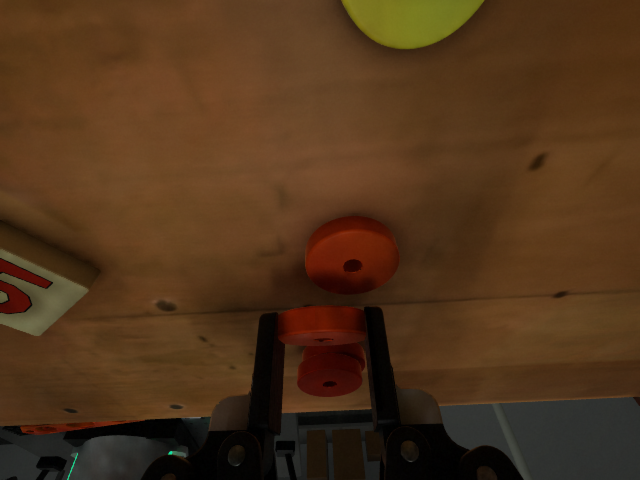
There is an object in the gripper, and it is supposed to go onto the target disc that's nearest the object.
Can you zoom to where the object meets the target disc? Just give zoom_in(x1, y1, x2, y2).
zoom_in(130, 120, 400, 390)
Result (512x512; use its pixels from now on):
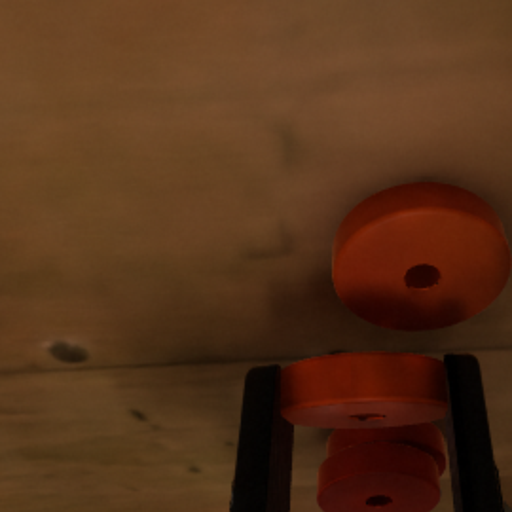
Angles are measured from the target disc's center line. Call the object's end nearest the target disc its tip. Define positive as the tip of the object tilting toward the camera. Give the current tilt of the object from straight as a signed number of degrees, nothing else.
22
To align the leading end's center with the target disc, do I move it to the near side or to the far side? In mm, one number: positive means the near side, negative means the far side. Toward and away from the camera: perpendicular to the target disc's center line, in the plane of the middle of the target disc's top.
14.0
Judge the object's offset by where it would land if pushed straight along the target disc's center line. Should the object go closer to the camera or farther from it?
Closer
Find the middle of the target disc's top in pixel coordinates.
[422, 277]
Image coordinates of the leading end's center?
[364, 371]
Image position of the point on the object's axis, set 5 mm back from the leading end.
[365, 396]
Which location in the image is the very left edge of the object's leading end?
[279, 376]
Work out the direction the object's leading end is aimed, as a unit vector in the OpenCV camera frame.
[-0.03, -0.90, 0.44]
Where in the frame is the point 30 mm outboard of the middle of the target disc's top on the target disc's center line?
[440, 405]
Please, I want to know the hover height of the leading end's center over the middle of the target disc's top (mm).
12.6 mm
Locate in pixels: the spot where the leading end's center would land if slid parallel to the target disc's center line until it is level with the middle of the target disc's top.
[362, 324]
